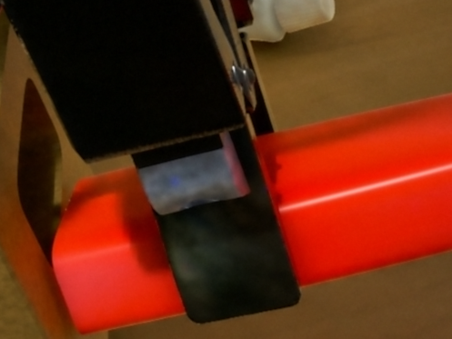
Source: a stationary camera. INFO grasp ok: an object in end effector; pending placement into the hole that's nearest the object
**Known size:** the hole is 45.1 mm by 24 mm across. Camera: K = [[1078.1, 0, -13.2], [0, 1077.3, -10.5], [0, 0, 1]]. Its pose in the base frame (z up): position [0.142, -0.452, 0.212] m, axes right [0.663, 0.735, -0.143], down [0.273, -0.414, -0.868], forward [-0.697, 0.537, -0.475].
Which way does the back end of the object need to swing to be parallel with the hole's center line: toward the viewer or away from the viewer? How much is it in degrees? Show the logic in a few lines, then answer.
If it were straight, the object would be seen about 76° from end-on
It's seen about 73° from end-on
Its back end leans 76 - 73 = 3° toward the viewer, so its leading end points away from the viewer
Final answer: Away, 3°
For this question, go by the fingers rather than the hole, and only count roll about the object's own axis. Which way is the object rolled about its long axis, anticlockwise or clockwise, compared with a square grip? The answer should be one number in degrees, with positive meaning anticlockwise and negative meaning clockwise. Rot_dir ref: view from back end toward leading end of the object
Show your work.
Across its leading end, its midline runs from (65, 208) to (97, 294)
Square in the fingers, that would run from (65, 209) to (97, 293)
So it's rolled about 1° clockwise
Final answer: -1
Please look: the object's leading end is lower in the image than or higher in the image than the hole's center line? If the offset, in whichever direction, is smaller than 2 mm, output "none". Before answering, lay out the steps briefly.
Leading end at (81, 251), hole at (41, 167)
Gap along the axis ≈ 2.7 mm
Pushed straight in, it lands at (69, 254)
Its miss has a component of 91.3 px toward the bottom of the picture
Scale that way ≈ 4.74 px/mm
Offset = 91.3 / 4.74 = 19.3 mm
Final answer: Lower
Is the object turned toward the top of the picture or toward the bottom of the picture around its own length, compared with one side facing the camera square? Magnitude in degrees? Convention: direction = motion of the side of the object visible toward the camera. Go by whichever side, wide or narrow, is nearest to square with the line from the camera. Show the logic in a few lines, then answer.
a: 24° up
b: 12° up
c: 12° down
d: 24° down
Across its leading end, its midline runs from (65, 208) to (97, 294)
Square to the camera, that would run from (70, 203) to (93, 300)
So it's rolled about 24° toward the bottom of the picture
Final answer: d
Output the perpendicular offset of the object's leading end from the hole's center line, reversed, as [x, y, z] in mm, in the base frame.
[-9.1, 3.3, 17.2]
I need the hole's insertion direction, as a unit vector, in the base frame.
[-0.71, -0.66, -0.25]
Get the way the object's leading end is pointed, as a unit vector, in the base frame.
[-0.74, -0.62, -0.27]
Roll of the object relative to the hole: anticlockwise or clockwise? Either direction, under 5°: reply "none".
Clockwise
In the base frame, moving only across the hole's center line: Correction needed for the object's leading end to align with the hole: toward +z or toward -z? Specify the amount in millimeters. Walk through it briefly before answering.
Move toward the bottom of the picture ≈ -19.3 mm, along [0.57, -0.32, -0.76]
Move away from the viewer ≈ -4.3 mm, along [-0.42, 0.68, -0.60]
z: -19.3 × -0.76 + -4.3 × -0.6 = 17.2 mm
Final answer: +z, 17.2 mm
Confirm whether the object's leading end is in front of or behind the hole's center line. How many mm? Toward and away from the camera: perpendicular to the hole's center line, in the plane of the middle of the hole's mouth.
Behind, 4.3 mm
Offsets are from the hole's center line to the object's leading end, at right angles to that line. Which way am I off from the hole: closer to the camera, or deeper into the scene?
Deeper into the scene.
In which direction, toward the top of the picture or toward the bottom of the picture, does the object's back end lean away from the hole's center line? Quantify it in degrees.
Down, 1°
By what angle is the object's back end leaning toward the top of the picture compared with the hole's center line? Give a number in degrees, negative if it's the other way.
-1
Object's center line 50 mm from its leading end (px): (313, 197)
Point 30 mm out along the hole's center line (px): (175, 131)
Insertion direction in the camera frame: [-0.92, 0.30, 0.26]
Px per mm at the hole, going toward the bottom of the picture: 4.7
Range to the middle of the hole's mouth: 23.6 cm
